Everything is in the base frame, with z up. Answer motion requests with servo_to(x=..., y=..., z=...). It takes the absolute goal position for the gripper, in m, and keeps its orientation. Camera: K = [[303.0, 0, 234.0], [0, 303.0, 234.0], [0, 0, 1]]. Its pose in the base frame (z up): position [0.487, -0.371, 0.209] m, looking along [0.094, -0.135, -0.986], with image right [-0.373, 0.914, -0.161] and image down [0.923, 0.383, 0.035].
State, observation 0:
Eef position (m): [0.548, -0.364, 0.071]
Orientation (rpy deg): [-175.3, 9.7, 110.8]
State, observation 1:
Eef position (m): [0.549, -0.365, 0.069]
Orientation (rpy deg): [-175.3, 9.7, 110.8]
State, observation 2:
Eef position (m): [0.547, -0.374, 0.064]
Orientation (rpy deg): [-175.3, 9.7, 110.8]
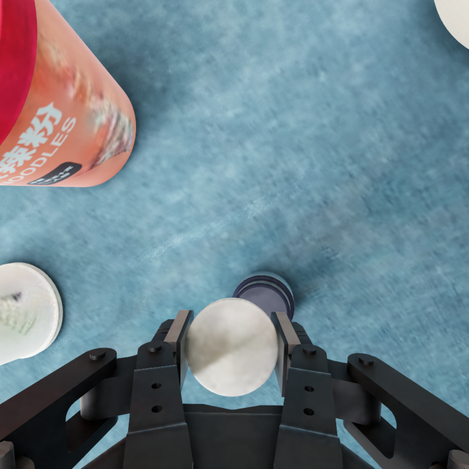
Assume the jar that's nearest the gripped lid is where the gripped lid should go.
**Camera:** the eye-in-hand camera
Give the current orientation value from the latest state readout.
[-175.3, 9.7, 110.8]
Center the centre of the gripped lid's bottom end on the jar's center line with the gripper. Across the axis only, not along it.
servo_to(x=0.541, y=-0.365, z=0.064)
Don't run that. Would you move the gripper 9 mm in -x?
servo_to(x=0.538, y=-0.374, z=0.064)
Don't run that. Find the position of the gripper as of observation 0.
[0.548, -0.364, 0.071]
